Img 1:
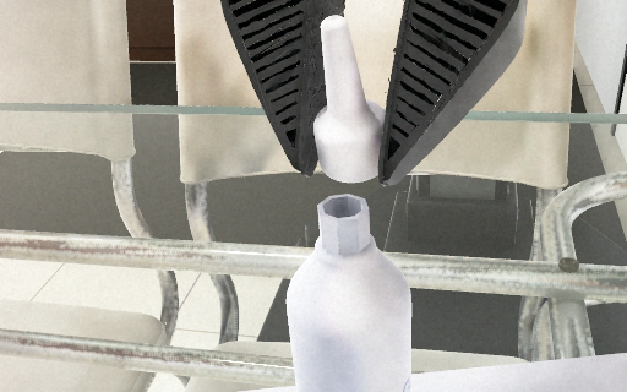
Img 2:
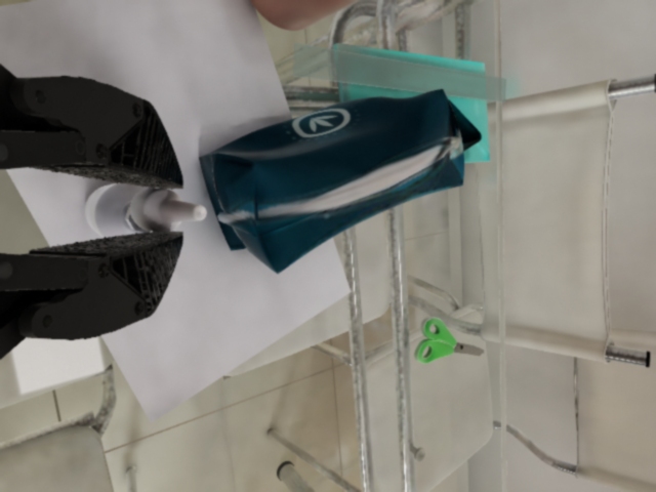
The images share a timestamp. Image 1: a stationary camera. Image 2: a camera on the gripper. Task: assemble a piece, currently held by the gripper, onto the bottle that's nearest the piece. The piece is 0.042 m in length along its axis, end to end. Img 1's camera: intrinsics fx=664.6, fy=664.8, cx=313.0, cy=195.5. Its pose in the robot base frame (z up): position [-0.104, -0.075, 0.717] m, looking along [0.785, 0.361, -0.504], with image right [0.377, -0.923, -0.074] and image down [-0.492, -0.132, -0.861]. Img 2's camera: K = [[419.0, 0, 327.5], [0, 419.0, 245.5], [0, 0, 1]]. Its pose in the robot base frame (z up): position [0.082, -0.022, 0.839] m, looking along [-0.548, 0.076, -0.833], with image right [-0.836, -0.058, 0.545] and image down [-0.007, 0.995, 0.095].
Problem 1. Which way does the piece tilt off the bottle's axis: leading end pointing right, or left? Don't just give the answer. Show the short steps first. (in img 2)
Leading end at (150, 209)
30 mm back along its center line: (184, 211)
If it were straight, that would be at (165, 211)
The difference has a component of 19.9 px right
At about 2.58 px/mm, that's 19.9 / 2.58 = 7.7 mm
Its tail end leans asin(7.7 / 30) = 15° that way, so its leading end points left
Answer: left
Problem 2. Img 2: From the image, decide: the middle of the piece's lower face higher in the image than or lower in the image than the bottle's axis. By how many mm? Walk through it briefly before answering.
Leading end at (150, 209), bottle at (144, 218)
Gap along the axis ≈ 15.3 mm
Pushed straight on, it lands at (144, 208)
Its miss has a component of 9.2 px toward the top of the picture
Scale that way ≈ 2.06 px/mm
Offset = 9.2 / 2.06 = 4.5 mm
Answer: 4.5 mm higher
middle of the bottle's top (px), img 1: (342, 206)
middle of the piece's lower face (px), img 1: (355, 160)
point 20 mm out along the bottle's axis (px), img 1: (339, 142)
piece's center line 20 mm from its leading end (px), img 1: (346, 100)
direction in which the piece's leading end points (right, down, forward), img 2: [-0.74, -0.09, 0.66]
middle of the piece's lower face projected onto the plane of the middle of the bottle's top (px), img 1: (358, 208)
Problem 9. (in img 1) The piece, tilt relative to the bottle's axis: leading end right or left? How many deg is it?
5 deg right
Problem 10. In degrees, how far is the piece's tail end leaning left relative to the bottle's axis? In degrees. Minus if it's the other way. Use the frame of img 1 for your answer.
5
